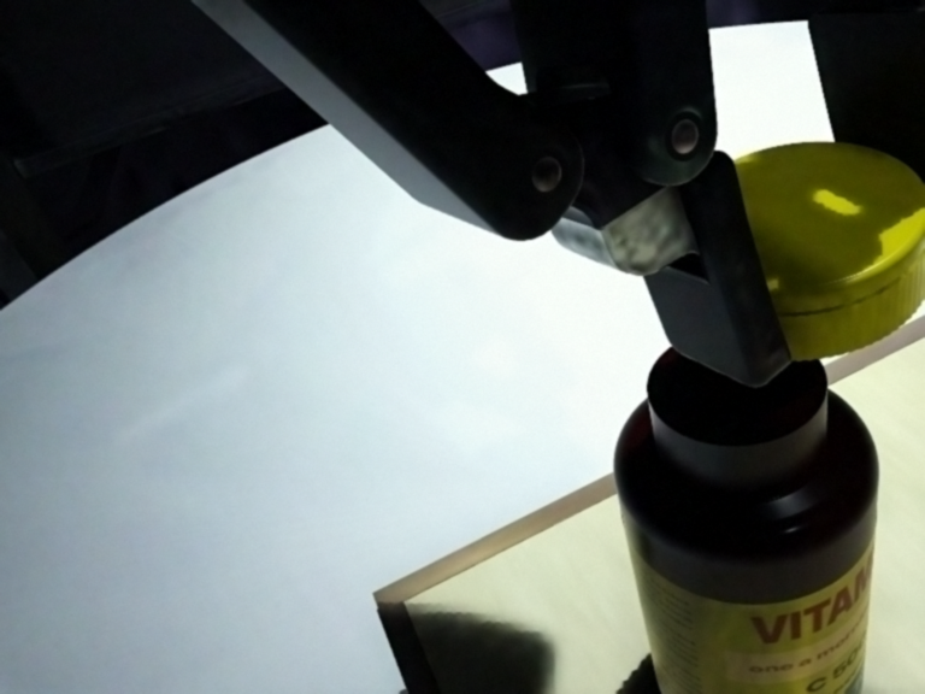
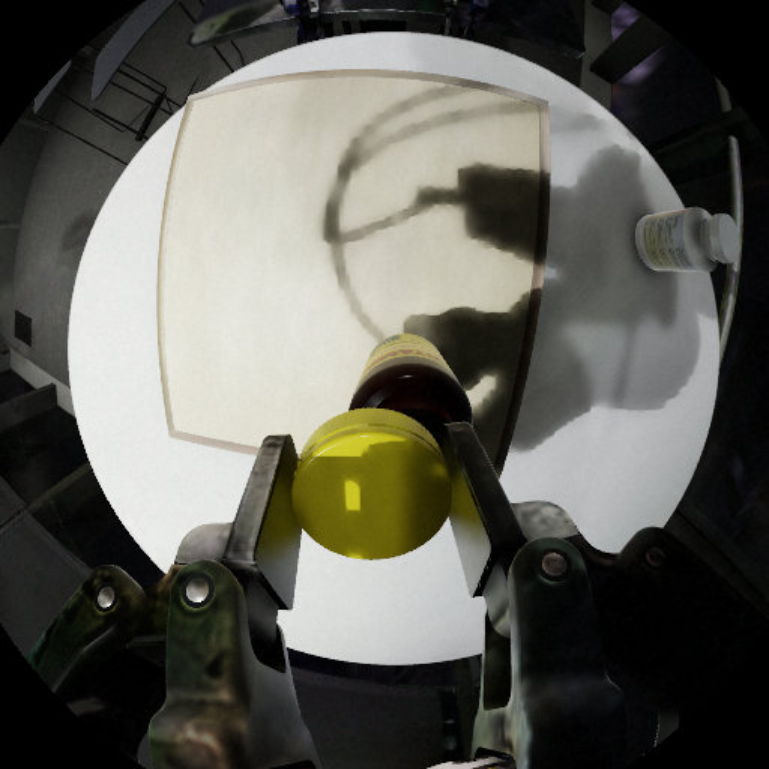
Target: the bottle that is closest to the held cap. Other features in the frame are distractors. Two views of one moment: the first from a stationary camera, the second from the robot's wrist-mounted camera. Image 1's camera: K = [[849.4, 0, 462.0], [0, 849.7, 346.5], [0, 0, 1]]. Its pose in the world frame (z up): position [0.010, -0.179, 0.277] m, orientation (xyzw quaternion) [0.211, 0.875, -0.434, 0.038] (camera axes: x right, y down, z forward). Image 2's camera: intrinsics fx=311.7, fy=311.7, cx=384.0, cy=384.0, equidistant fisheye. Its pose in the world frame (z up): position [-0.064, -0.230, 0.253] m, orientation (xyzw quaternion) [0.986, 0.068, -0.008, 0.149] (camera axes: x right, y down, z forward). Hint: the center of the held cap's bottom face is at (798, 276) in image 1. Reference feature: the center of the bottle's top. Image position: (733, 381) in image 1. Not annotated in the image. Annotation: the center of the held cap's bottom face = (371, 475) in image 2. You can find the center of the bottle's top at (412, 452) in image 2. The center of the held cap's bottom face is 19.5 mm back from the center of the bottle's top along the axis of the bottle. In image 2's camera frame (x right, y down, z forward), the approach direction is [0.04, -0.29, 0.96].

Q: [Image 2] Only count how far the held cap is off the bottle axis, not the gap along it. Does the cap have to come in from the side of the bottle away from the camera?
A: No
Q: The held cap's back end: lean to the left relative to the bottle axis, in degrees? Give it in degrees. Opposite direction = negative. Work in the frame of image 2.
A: -5
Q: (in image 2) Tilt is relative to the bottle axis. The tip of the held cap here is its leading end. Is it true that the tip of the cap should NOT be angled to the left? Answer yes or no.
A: yes
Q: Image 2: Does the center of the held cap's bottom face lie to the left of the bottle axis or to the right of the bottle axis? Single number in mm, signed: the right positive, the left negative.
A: -12.4
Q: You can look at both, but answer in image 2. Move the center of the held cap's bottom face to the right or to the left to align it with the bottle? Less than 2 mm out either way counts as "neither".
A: right
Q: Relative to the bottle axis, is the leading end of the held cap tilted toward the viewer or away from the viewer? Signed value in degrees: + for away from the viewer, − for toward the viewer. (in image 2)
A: 1
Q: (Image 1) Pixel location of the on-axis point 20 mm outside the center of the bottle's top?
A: (727, 298)
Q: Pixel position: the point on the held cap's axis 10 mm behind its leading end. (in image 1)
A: (795, 231)
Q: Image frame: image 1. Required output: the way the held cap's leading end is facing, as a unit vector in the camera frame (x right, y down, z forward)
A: [0.32, 0.69, 0.65]
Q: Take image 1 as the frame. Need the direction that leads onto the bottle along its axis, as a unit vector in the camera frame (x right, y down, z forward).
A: [0.25, 0.74, 0.62]
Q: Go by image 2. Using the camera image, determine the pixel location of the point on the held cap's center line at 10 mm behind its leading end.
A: (372, 496)
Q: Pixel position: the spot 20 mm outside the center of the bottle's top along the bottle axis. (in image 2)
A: (415, 487)
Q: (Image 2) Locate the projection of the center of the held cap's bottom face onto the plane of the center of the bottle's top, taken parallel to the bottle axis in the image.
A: (375, 442)
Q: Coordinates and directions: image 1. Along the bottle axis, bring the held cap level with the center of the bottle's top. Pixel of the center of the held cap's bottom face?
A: (799, 359)
